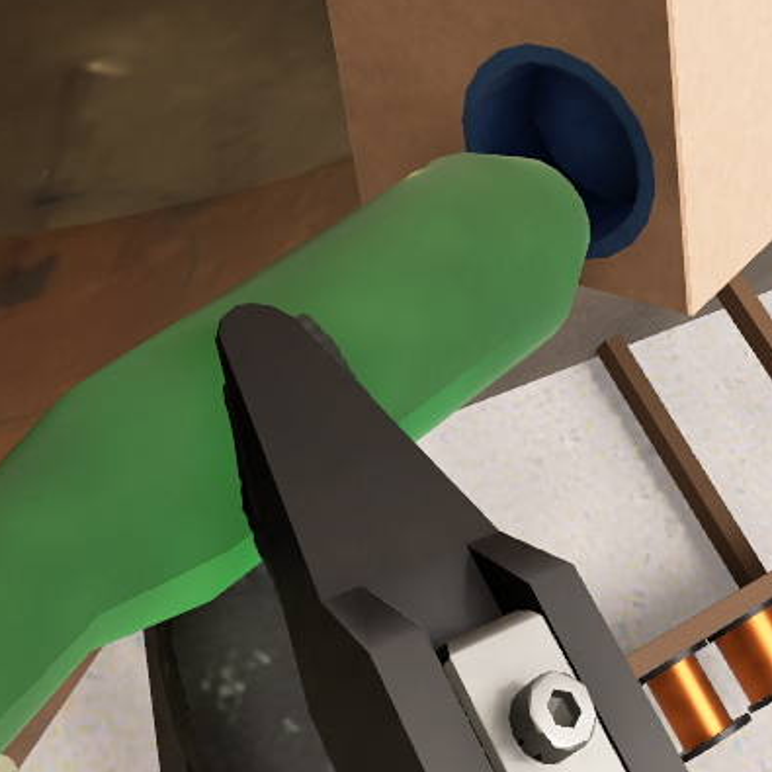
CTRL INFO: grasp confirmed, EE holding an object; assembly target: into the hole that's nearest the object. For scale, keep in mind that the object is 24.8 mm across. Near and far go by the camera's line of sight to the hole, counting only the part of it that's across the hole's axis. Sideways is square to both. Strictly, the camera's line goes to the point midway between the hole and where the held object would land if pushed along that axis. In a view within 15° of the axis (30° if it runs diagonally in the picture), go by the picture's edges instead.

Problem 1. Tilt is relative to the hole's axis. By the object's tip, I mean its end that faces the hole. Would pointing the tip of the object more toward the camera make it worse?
No
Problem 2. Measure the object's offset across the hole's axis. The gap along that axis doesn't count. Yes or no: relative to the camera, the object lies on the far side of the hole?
No
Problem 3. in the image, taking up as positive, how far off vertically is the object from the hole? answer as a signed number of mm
-5 mm
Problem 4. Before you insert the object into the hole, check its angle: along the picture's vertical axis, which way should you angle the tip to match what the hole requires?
Up
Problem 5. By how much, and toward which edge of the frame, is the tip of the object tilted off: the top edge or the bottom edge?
2° toward the bottom edge
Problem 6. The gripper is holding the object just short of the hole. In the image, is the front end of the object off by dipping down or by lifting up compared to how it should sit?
down
